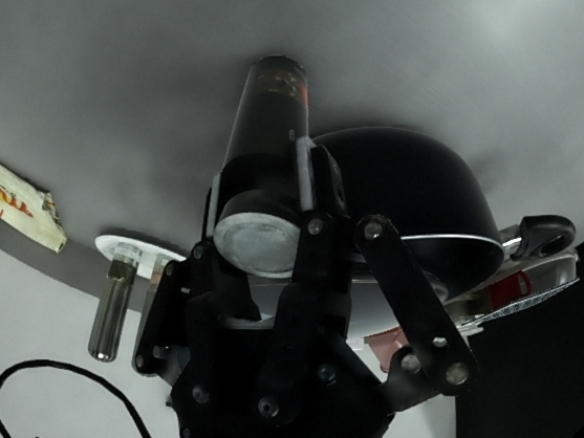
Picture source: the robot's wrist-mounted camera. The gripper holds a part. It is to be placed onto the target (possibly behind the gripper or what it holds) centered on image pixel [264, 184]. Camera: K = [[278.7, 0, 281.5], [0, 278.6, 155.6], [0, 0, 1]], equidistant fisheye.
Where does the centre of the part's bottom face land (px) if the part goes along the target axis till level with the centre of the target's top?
(273, 188)
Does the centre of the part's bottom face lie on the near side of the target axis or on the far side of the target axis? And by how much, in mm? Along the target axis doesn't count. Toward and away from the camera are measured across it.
Far side, 2.6 mm
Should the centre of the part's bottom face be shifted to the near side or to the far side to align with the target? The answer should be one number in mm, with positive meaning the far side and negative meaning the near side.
-2.6
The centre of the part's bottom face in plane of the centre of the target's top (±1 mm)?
No
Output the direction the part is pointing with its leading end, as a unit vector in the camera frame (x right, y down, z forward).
[0.17, -0.56, 0.81]
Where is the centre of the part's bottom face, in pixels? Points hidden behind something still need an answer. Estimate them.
(269, 226)
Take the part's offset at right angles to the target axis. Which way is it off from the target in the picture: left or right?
Right
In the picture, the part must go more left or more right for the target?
More left
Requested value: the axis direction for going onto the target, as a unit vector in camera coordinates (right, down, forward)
[0.06, -0.73, 0.68]
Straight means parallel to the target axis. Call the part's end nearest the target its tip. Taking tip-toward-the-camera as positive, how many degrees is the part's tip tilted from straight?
-11 degrees
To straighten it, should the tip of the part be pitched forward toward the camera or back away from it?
The tip should be pitched forward toward the camera.
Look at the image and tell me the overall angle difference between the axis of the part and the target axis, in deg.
14°
